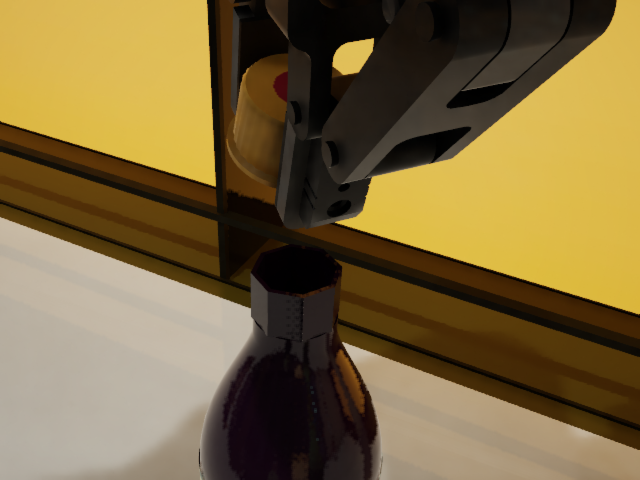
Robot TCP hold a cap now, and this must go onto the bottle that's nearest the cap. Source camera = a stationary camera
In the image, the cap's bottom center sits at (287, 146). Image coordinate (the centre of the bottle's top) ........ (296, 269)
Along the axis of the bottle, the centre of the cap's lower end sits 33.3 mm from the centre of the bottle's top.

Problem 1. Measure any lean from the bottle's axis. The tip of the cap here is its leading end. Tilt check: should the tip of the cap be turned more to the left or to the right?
right

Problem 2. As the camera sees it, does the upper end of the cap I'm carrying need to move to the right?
No

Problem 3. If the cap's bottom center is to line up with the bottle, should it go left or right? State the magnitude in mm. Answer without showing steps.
3.4 mm right

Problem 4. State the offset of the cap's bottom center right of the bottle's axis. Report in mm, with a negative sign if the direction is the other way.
-3.4

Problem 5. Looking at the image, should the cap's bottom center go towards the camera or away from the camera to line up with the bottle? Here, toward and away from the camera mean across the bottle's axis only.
towards

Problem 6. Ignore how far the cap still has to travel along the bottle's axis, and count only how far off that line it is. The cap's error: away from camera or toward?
Away from the camera.

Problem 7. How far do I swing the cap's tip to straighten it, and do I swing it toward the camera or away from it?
16.6°, toward the camera

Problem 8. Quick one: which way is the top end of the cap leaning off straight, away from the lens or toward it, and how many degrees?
Toward the lens, 16.6°
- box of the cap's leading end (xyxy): [226, 105, 346, 191]
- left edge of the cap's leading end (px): (226, 137)
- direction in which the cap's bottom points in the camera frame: [-0.21, 0.62, 0.76]
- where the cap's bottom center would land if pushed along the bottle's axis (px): (285, 246)
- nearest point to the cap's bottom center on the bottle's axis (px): (299, 165)
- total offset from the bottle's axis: 11.5 mm
